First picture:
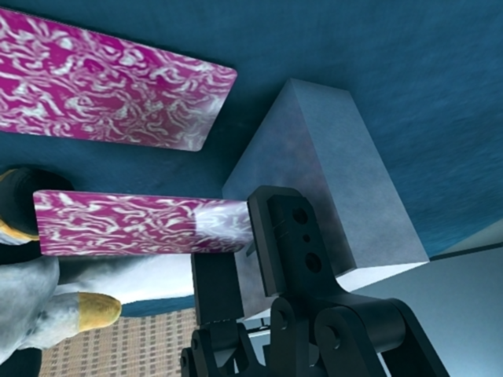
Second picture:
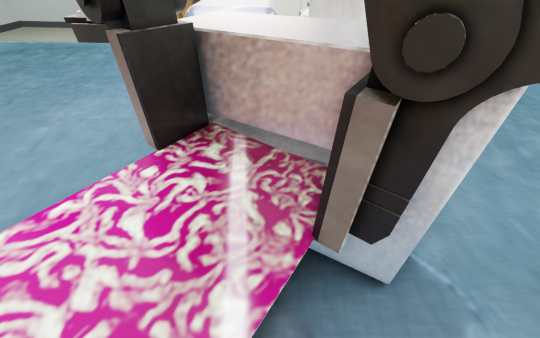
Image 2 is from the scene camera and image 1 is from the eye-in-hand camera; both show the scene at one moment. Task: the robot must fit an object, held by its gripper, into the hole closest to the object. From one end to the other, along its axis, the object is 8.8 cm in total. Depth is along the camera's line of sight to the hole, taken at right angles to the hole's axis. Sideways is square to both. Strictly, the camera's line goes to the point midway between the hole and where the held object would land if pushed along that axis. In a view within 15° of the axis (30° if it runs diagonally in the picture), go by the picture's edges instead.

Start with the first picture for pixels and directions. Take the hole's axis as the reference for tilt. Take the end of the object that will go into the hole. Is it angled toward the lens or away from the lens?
Away from the lens

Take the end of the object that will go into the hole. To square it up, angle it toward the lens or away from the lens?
Toward the lens

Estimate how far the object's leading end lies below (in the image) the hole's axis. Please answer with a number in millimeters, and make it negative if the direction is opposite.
0

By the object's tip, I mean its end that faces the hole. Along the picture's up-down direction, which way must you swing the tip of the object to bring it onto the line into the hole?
Upward

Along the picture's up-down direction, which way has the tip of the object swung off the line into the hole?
Downward
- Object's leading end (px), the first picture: (263, 230)
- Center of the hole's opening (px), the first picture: (269, 230)
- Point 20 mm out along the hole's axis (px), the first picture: (230, 231)
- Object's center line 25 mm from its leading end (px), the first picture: (215, 230)
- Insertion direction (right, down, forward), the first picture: [0.91, 0.04, 0.42]
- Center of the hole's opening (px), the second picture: (276, 141)
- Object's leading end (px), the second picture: (272, 145)
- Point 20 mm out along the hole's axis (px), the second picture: (245, 174)
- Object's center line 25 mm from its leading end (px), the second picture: (220, 187)
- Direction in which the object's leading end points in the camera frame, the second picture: [0.57, -0.52, 0.63]
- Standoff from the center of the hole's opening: 3 mm
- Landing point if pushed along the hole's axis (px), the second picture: (276, 141)
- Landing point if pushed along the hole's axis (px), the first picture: (270, 230)
